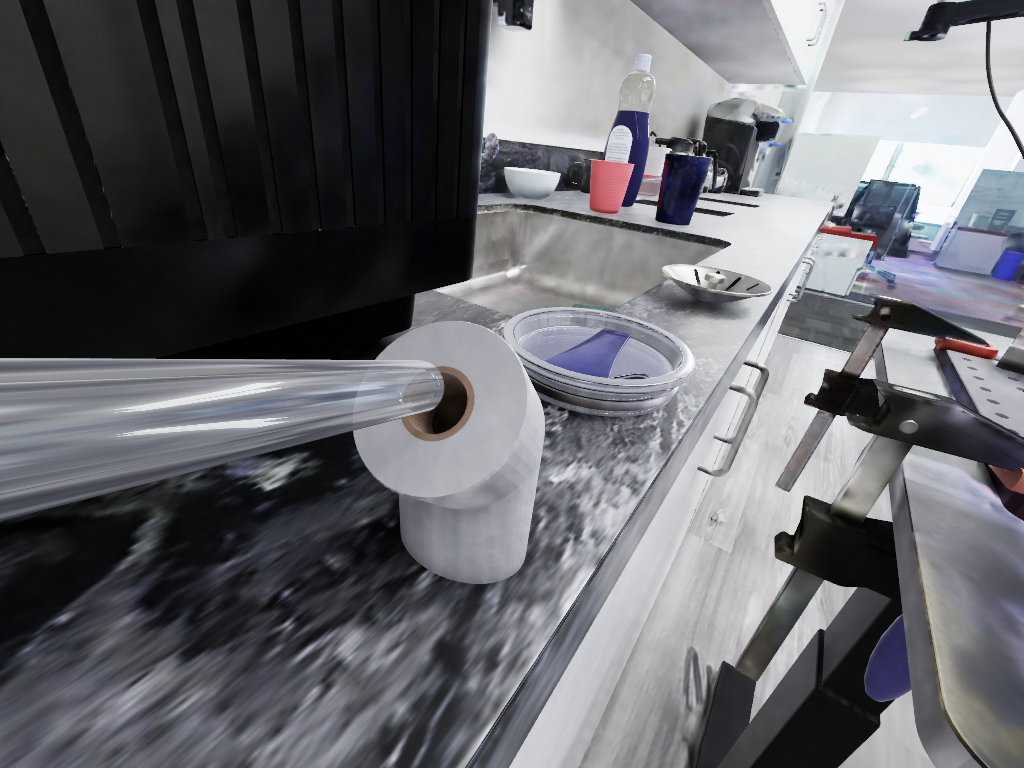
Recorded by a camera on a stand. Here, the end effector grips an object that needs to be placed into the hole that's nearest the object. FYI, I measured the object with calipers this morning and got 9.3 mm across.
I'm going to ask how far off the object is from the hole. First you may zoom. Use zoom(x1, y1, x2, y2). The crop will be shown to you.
zoom(260, 200, 560, 500)
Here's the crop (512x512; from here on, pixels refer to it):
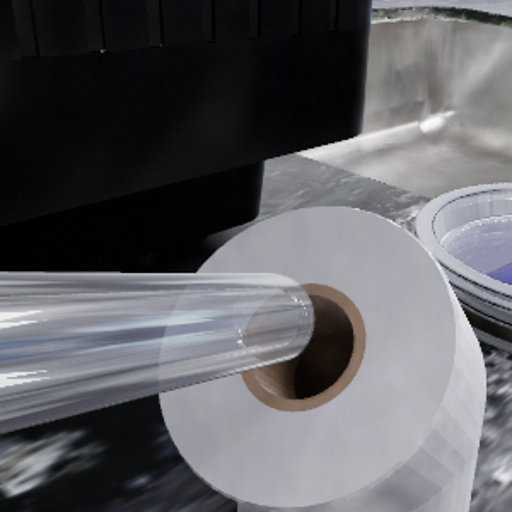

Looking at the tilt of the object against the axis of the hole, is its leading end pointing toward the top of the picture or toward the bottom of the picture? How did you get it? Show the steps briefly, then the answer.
Leading end at (273, 318)
20 mm back along its center line: (156, 332)
If it were straight, that would be at (169, 230)
The difference has a component of 93.5 px toward the bottom of the picture
At about 11.76 px/mm, that's 93.5 / 11.76 = 8.0 mm
Its rear end leans asin(8.0 / 20) = 24° that way, so its leading end points toward the top of the picture
Final answer: up

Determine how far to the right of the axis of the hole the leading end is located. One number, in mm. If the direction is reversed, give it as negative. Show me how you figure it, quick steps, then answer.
Leading end at (273, 318), hole at (301, 345)
Gap along the axis ≈ 7.2 mm
Pushed straight in, it lands at (299, 340)
Its miss has a component of 2.4 px to the left
Scale that way ≈ 8.37 px/mm
Offset = 2.4 / 8.37 = 0.3 mm
Final answer: -0.3

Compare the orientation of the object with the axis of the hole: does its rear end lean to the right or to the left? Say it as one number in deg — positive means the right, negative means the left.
-3

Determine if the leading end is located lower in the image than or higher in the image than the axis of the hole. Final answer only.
higher

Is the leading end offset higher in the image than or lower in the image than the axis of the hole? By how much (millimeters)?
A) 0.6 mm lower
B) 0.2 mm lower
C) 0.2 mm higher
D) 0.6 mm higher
D

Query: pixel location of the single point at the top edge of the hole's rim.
(304, 294)
